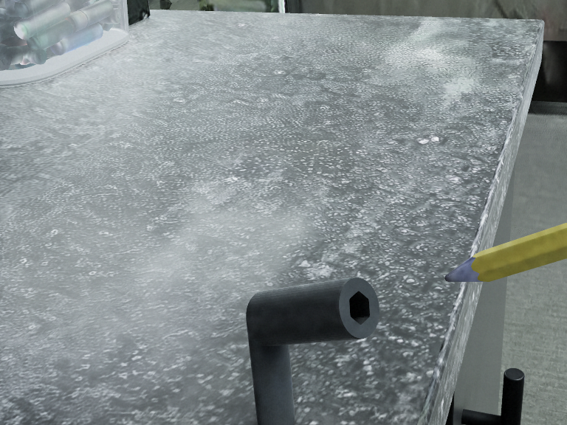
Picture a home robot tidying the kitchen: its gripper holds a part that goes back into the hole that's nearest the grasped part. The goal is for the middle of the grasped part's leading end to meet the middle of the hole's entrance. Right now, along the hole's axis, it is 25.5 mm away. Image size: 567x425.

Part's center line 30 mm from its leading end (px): (553, 244)
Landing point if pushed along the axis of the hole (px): (368, 288)
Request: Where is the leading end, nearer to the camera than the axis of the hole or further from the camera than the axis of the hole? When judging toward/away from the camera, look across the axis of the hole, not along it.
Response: Further
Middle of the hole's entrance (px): (359, 307)
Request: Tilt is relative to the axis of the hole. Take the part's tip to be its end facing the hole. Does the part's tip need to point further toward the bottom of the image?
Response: No
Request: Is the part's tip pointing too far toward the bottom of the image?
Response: Yes
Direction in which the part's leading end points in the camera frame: [-0.67, 0.31, 0.68]
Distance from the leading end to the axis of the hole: 6.5 mm
